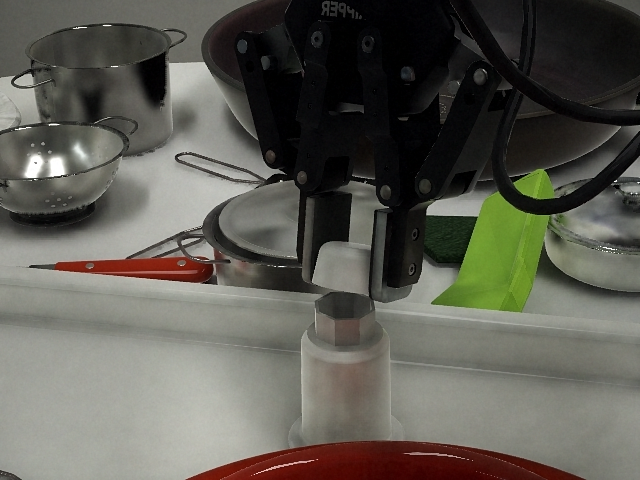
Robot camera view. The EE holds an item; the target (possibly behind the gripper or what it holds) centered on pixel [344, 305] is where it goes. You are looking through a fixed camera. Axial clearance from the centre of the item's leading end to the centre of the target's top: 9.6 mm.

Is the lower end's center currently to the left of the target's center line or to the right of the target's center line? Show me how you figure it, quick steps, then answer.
Lower end at (350, 287), target at (344, 305)
Gap along the axis ≈ 9.6 mm
Pushed straight on, it lands at (350, 307)
Its miss has a component of 5.9 px right
Scale that way ≈ 2.41 px/mm
Offset = 5.9 / 2.41 = 2.4 mm
=> Right

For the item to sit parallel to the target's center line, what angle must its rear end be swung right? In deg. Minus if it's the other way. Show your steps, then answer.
Lower end at (350, 287)
10 mm back along its center line: (353, 263)
If it were straight, that would be at (350, 265)
The difference has a component of 3.8 px right
At about 2.45 px/mm, that's 3.8 / 2.45 = 1.6 mm
Its rear end leans asin(1.6 / 10) = 9° that way, so its lower end points left
=> -9

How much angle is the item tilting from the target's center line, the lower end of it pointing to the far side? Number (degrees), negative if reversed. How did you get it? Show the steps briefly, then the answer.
Lower end at (350, 287)
10 mm back along its center line: (353, 263)
If it were straight, that would be at (350, 265)
The difference has a component of 3.8 px to the far side
At about 1.11 px/mm, that's 3.8 / 1.11 = 3.4 mm
Its rear end leans asin(3.4 / 10) = 20° that way, so its lower end points to the near side
=> -20

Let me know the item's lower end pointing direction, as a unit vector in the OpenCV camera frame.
[-0.14, 0.98, 0.10]

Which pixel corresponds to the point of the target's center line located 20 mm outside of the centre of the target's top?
(344, 262)

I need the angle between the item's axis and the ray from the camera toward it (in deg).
82
